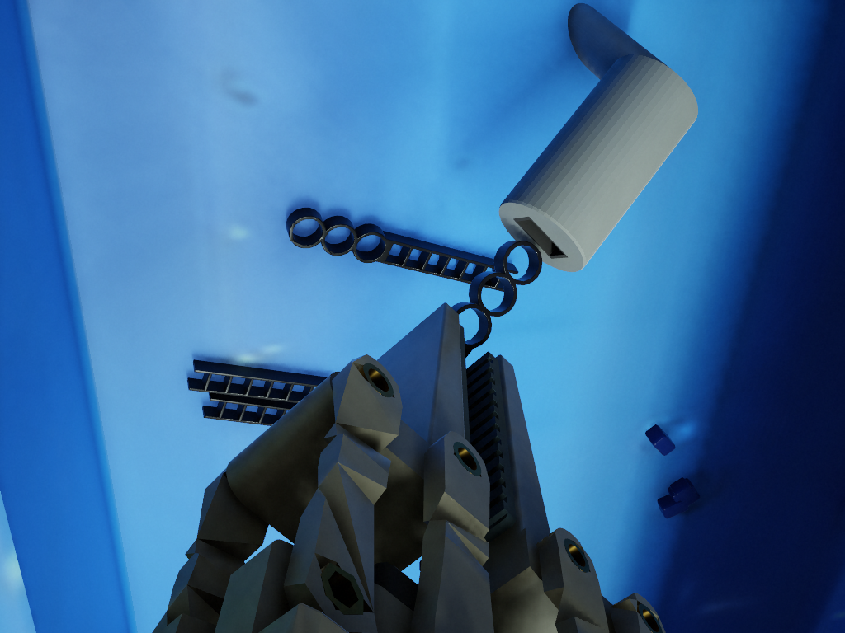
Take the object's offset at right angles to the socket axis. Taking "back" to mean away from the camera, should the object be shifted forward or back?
forward
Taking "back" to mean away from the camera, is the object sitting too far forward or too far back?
too far back
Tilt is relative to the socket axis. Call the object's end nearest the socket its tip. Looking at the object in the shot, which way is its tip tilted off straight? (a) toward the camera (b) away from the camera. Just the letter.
a
